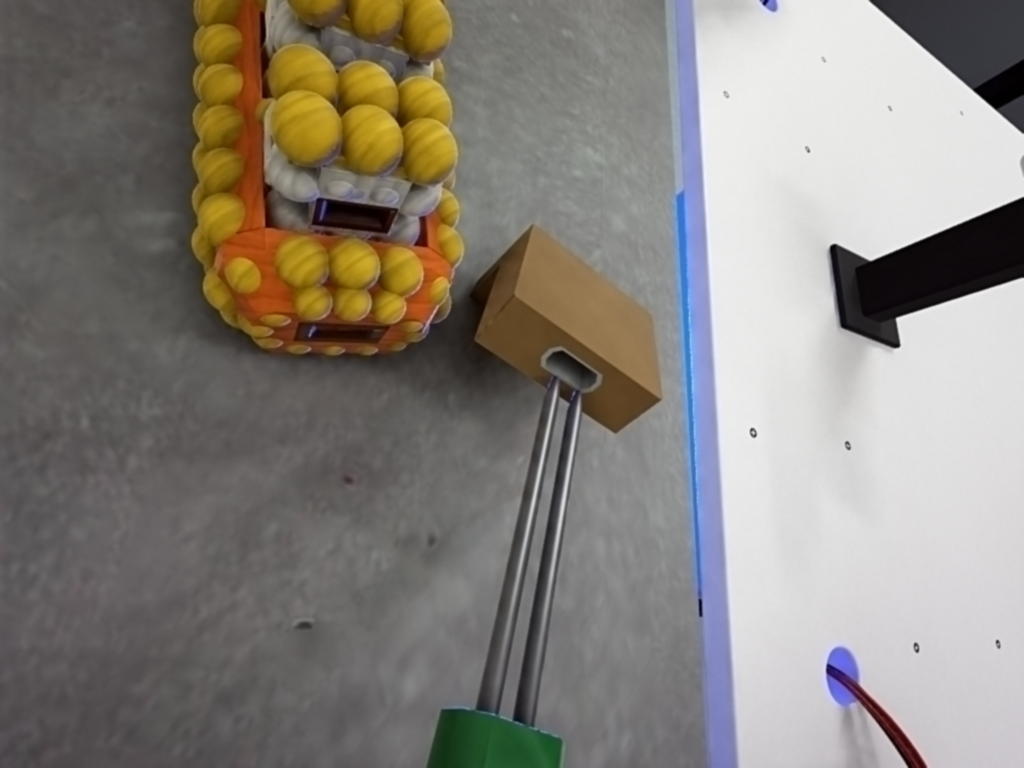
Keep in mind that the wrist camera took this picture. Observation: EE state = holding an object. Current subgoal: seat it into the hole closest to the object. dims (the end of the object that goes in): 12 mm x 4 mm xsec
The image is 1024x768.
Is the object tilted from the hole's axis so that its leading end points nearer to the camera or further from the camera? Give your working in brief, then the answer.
Leading end at (567, 384)
50 mm back along its center line: (536, 553)
If it were straight, that would be at (553, 536)
The difference has a component of 21.5 px further from the camera
At about 2.64 px/mm, that's 21.5 / 2.64 = 8.1 mm
Its back end leans asin(8.1 / 50) = 9° that way, so its leading end points nearer to the camera
=> Nearer
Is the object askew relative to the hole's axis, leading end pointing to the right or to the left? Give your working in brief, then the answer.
Leading end at (567, 384)
50 mm back along its center line: (536, 553)
If it were straight, that would be at (553, 536)
The difference has a component of 16.0 px to the left
At about 4.69 px/mm, that's 16.0 / 4.69 = 3.4 mm
Its back end leans asin(3.4 / 50) = 4° that way, so its leading end points to the right
=> Right
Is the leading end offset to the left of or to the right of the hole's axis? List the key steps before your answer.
Leading end at (567, 384), hole at (571, 370)
Gap along the axis ≈ 1.3 mm
Pushed straight in, it lands at (567, 381)
Its miss has a component of 3.0 px to the left
Scale that way ≈ 3.57 px/mm
Offset = 3.0 / 3.57 = 0.8 mm
=> Left
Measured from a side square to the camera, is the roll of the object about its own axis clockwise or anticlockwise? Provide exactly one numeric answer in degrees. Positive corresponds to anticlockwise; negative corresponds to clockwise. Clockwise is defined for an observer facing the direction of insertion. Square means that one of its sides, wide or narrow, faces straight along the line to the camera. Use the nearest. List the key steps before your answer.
Across its leading end, its midline runs from (552, 375) to (581, 393)
Square to the camera, that would run from (549, 381) to (585, 387)
So it's rolled about 31° clockwise
=> -31
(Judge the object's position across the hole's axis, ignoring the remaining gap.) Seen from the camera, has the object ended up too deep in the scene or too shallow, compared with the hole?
Too deep
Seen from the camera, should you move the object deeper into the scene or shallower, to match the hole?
Shallower
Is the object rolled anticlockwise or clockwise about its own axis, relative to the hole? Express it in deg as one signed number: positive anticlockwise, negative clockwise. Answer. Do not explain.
1
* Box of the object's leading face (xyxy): [550, 373, 583, 394]
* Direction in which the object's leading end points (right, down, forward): [0.21, -0.74, 0.64]
